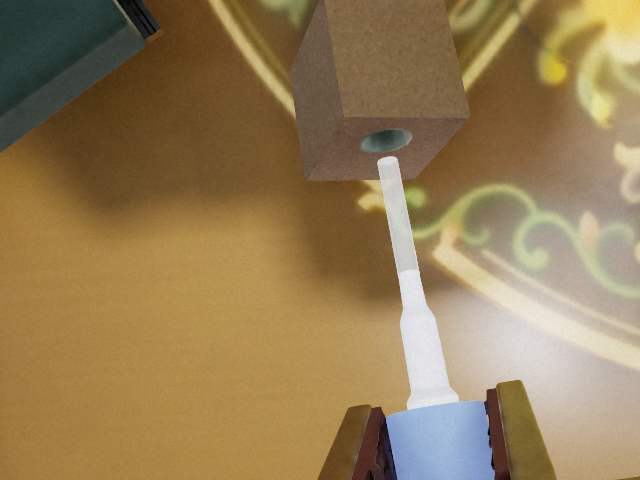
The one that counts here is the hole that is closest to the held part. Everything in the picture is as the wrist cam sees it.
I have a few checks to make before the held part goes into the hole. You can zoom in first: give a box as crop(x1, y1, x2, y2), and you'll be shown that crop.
crop(280, 80, 470, 270)
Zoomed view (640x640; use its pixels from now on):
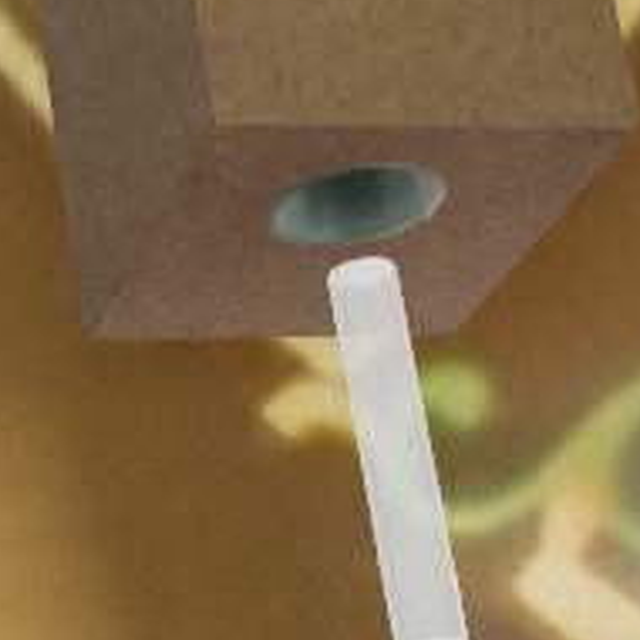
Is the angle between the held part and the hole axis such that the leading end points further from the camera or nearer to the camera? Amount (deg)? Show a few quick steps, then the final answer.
Leading end at (361, 272)
20 mm back along its center line: (413, 546)
If it were straight, that would be at (411, 545)
The difference has a component of 0.8 px further from the camera
At about 4.57 px/mm, that's 0.8 / 4.57 = 0.2 mm
Its back end leans asin(0.2 / 20) = 1° that way, so its leading end points nearer to the camera
So: nearer, 1°
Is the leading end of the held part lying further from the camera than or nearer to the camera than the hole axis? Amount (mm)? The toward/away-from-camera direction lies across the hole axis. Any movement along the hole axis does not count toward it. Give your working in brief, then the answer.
Leading end at (361, 272), hole at (355, 205)
Gap along the axis ≈ 2.9 mm
Pushed straight in, it lands at (354, 235)
Its miss has a component of 28.9 px further from the camera
Scale that way ≈ 6.2 px/mm
Offset = 28.9 / 6.2 = 4.7 mm
So: further, 4.7 mm
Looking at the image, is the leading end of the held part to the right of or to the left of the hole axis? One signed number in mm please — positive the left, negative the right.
0.4
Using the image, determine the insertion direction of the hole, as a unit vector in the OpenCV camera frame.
[-0.14, -0.94, 0.32]
